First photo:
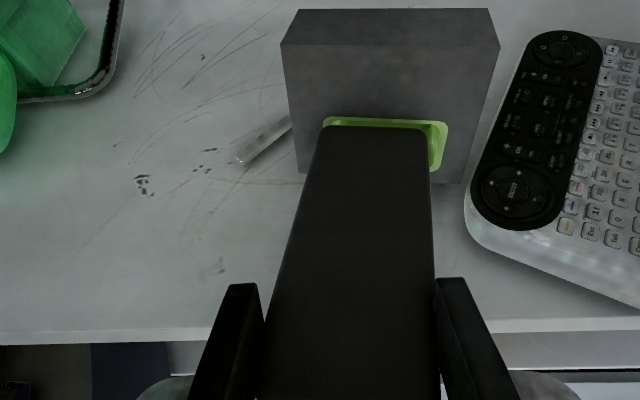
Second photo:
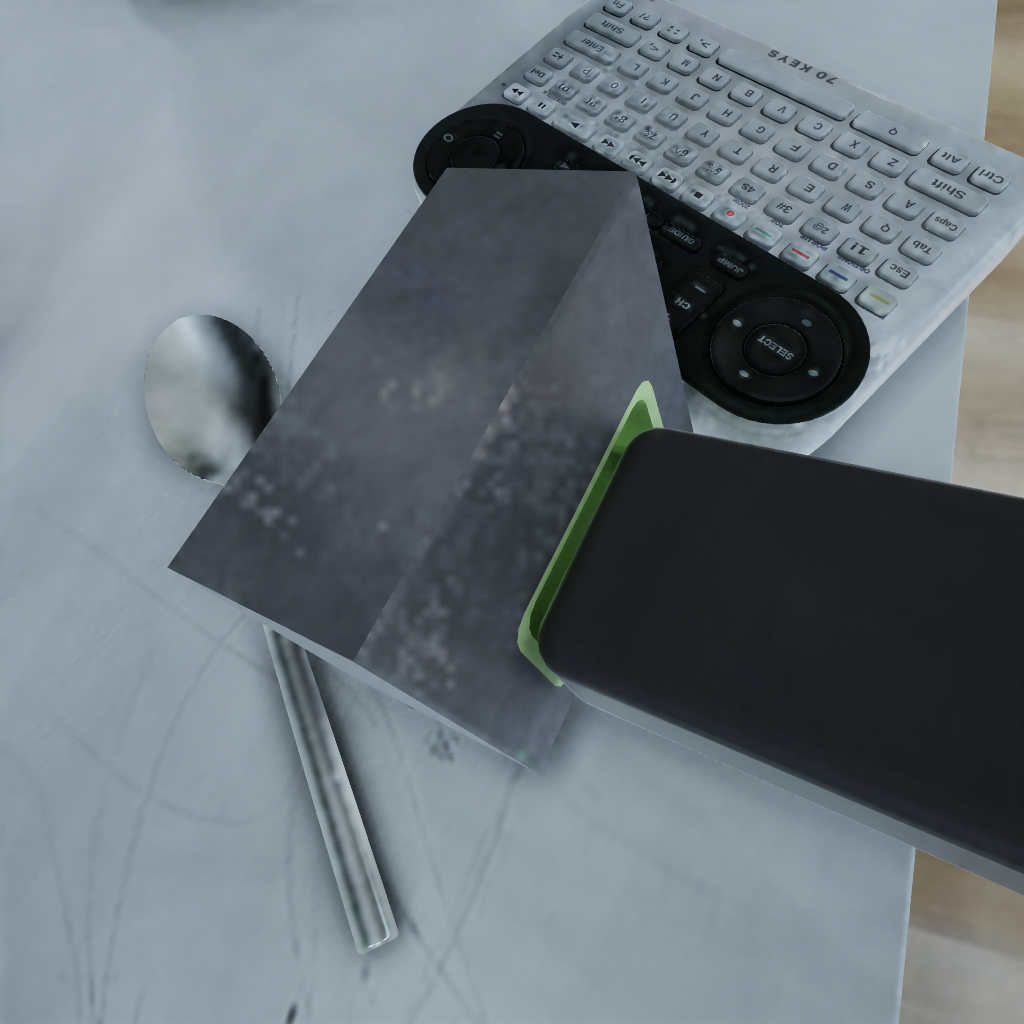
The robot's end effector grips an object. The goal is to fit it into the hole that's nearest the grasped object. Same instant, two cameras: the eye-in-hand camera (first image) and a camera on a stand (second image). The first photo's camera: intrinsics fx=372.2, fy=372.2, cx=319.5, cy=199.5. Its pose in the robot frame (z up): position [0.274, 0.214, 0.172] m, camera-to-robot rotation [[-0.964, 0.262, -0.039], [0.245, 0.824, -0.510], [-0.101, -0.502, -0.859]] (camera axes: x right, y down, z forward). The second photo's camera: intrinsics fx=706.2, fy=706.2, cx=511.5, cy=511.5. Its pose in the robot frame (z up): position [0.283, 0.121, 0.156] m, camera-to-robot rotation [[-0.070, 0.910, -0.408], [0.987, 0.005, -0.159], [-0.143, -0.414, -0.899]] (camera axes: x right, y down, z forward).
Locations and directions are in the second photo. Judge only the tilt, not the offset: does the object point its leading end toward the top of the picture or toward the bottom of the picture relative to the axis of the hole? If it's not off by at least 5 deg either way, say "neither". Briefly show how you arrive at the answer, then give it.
Leading end at [598, 556]
50 mm back along its center line: [920, 657]
If it were straight, that would be at [919, 661]
The difference has a component of 3.7 px toward the top of the picture
At about 7.25 px/mm, that's 3.7 / 7.25 = 0.5 mm
Its rear end leans asin(0.5 / 50) = 1° that way, so its leading end points toward the bottom of the picture
=> neither
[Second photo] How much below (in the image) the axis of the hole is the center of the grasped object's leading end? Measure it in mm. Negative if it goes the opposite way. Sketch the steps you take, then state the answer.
Leading end at [598, 556], hole at [603, 535]
Gap along the axis ≈ 1.0 mm
Pushed straight in, it lands at [593, 555]
Its miss has a component of 22.2 px toward the bottom of the picture
Scale that way ≈ 5.7 px/mm
Offset = 22.2 / 5.7 = 3.9 mm
=> 3.9
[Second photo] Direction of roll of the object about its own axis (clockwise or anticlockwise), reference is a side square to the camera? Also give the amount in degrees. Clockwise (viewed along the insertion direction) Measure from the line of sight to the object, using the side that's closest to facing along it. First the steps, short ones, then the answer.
Across its leading end, its midline runs from [547, 663] to [643, 460]
Square to the camera, that would run from [562, 669] to [632, 444]
So it's rolled about 20° clockwise
=> 20 deg clockwise
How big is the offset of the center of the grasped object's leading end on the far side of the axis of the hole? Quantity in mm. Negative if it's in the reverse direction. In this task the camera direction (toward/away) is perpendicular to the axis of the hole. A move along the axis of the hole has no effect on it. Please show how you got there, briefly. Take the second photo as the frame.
The second photo: leading end at [598, 556], hole at [603, 535]
The first photo: leading end at [372, 145], hole at [382, 145]
Let g be the gap along the axis, d the offset away from the second photo's camera, and s the offset downward in the second photo
s ≈ 3.9 mm
In the second photo it looks 0.1 mm out along the axis: 0.93 g + 0.38 d - 0.01 s = 0.1
In the first photo it looks 0.3 mm out along the axis: 0.63 g + 0.73 d + 0.29 s = 0.3
Solving: g = 0.9 mm, d = -2.0 mm
=> -2.0
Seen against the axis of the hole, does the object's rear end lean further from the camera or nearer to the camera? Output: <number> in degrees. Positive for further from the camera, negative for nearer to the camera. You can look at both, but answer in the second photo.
-1
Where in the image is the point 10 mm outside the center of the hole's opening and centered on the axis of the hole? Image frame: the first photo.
[381, 160]
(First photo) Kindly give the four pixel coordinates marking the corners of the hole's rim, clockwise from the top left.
[329, 119], [441, 124], [432, 169], [331, 163]
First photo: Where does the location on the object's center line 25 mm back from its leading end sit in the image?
[367, 184]
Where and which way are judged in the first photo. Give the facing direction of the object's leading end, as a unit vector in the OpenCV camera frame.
[0.17, -0.72, 0.68]
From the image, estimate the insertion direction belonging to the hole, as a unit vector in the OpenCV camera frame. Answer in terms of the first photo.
[0.17, -0.73, 0.66]
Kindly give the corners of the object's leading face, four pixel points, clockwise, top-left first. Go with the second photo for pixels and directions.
[630, 425], [655, 490], [566, 683], [524, 641]
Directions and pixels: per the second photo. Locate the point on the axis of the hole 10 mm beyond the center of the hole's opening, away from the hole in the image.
[656, 551]
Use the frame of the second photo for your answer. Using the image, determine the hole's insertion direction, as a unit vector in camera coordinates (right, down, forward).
[-0.83, -0.26, 0.50]
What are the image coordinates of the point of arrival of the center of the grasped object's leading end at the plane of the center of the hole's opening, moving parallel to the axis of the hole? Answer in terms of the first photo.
[372, 144]
